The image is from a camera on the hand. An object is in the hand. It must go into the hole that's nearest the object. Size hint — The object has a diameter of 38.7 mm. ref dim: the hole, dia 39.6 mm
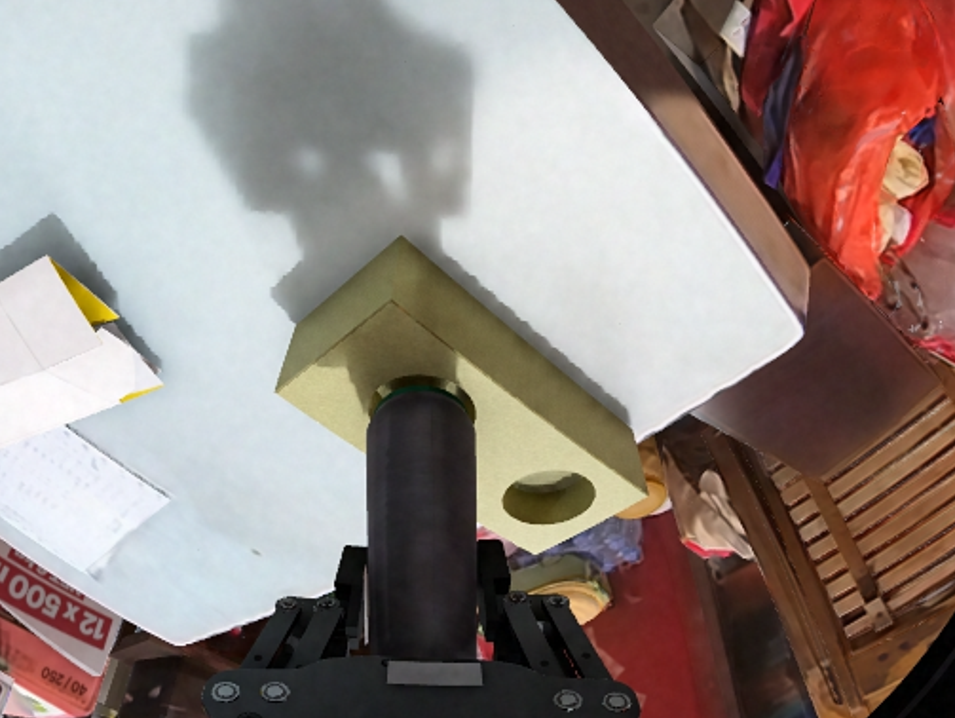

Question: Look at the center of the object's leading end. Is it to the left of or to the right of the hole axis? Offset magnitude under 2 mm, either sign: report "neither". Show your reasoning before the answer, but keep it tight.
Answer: Leading end at (420, 420), hole at (421, 414)
Gap along the axis ≈ 2.9 mm
Pushed straight in, it lands at (421, 415)
Its miss has a component of 0.4 px to the left
Scale that way ≈ 2.74 px/mm
Offset = 0.4 / 2.74 = 0.1 mm
Final answer: neither

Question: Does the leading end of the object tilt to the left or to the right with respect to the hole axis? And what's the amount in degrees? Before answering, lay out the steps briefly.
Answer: Leading end at (420, 420)
50 mm back along its center line: (422, 529)
If it were straight, that would be at (413, 534)
The difference has a component of 8.6 px to the right
At about 3.25 px/mm, that's 8.6 / 3.25 = 2.6 mm
Its tail end leans asin(2.6 / 50) = 3° that way, so its leading end points to the left
Final answer: 3 degrees left

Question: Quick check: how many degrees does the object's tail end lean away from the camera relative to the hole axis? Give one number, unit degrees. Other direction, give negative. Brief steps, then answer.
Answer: If it were straight, the object would be seen about 47° from end-on
It's seen about 43° from end-on
Its tail end leans 47 - 43 = 4° nearer to the camera, so its leading end points further from the camera
Final answer: -4

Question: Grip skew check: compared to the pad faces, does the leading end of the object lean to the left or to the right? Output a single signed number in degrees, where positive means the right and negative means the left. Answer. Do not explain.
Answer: -1
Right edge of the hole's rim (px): (476, 417)
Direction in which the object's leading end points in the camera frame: [-0.05, -0.40, 0.91]
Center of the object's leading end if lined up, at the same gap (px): (421, 419)
